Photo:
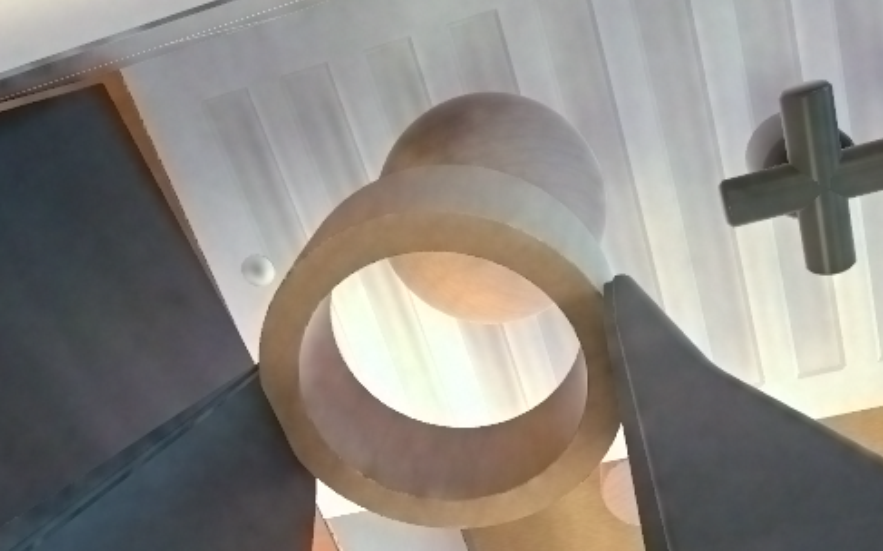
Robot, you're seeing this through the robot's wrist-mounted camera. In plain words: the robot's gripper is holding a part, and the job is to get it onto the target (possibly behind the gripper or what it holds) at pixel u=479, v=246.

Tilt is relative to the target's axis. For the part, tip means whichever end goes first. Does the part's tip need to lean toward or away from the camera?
It needs to lean away from the camera.
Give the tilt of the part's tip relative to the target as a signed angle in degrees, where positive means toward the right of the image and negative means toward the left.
-2°
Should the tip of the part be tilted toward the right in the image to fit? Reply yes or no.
yes
